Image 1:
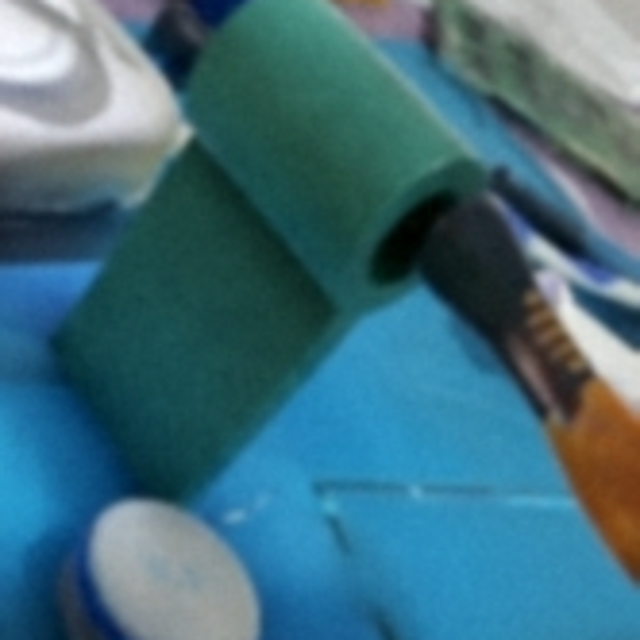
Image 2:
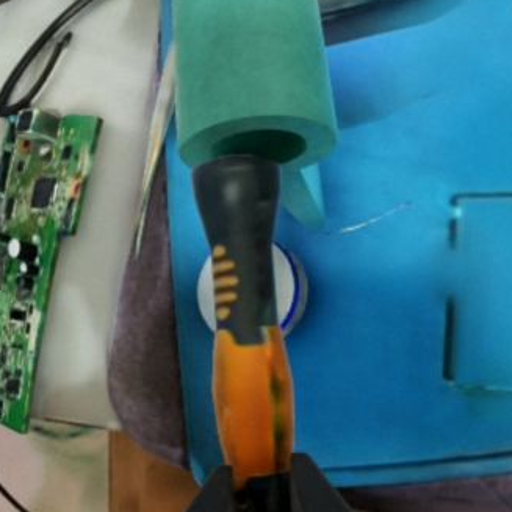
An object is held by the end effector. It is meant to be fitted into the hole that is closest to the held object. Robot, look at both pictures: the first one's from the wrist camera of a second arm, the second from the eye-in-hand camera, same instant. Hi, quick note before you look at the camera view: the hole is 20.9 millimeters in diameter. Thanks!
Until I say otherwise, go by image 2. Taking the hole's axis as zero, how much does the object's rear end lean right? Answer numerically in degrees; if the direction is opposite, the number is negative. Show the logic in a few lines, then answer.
Leading end at [235, 163]
50 mm back along its center line: [255, 414]
If it were straight, that would be at [259, 414]
The difference has a component of 4.8 px left
At about 5.3 px/mm, that's 4.8 / 5.3 = 0.9 mm
Its rear end leans asin(0.9 / 50) = 1° that way, so its leading end points right
Final answer: -1
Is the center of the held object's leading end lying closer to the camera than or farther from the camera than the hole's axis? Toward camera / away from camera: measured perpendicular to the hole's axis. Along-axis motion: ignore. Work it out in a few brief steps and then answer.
Image 2: leading end at [235, 163], hole at [258, 150]
Image 1: leading end at [448, 227], hole at [415, 239]
Let g be the gap along the axis, d the offset away from image 2's camera, and s the offset to the right in image 2
s ≈ -5.0 mm
In image 2 it looks 2.1 mm out along the axis: 0.92 g + 0.39 d + 0.01 s = 2.1
In image 1 it looks -5.5 mm across the axis (down is positive): 1.0 d = -5.5
Solving: g = 4.7 mm, d = -5.5 mm
Final answer: Closer
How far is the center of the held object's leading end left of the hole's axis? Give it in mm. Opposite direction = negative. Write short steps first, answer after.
Leading end at [235, 163], hole at [258, 150]
Gap along the axis ≈ 4.6 mm
Pushed straight in, it lands at [233, 142]
Its miss has a component of 24.2 px left
Scale that way ≈ 4.8 px/mm
Offset = 24.2 / 4.8 = 5.0 mm
Final answer: 5.0
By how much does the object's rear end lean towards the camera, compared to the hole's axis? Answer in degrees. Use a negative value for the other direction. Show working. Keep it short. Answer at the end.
If it were straight, the object would be seen about 68° from end-on
It's seen about 71° from end-on
Its rear end leans 71 - 68 = 3° farther from the camera, so its leading end points closer to the camera
Final answer: -3
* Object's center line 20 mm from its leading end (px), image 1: [523, 330]
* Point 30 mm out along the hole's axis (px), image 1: [530, 386]
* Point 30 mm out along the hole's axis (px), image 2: [272, 288]
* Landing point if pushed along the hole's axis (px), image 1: [430, 206]
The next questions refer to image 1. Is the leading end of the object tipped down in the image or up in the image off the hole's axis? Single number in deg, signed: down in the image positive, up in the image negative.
-3
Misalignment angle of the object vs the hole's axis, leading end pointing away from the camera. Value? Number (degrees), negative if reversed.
1
